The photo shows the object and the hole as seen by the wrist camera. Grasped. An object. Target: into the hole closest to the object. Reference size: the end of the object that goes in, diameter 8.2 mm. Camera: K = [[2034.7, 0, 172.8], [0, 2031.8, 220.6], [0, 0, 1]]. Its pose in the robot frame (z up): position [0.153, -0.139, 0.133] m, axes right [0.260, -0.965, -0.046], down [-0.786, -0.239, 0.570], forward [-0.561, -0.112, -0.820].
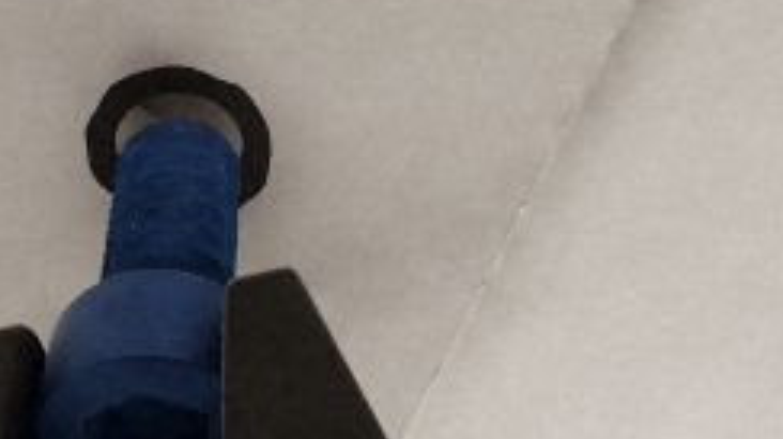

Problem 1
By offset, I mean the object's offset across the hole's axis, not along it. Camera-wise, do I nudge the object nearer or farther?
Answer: farther
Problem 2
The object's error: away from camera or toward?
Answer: Toward the camera.
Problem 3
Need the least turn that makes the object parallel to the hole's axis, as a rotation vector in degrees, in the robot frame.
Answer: [1, 0, 0]
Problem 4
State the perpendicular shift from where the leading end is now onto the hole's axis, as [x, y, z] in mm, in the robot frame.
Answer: [-1.5, -0.2, 0.0]
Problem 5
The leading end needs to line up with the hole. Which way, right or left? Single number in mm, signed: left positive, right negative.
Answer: 0
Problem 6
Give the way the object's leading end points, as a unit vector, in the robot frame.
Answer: [-0.01, -0.02, -1.00]
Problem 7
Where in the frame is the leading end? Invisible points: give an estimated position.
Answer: [178, 167]
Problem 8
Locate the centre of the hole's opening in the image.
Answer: [178, 147]
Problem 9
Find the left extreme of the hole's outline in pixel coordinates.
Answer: [114, 142]
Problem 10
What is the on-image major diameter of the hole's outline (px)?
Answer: 128
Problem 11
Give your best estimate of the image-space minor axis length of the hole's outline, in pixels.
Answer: 107
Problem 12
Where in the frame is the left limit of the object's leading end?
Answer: [116, 161]
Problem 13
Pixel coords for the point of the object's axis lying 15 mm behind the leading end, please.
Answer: [163, 301]
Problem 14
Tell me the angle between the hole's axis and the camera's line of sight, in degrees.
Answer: 33
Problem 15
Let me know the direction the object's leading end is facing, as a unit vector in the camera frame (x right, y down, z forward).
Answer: [0.06, -0.56, 0.82]
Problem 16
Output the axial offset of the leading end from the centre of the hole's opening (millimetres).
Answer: 5
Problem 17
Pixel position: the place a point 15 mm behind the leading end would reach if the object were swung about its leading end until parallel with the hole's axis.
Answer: [167, 303]
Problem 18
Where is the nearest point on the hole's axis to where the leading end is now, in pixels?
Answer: [175, 185]
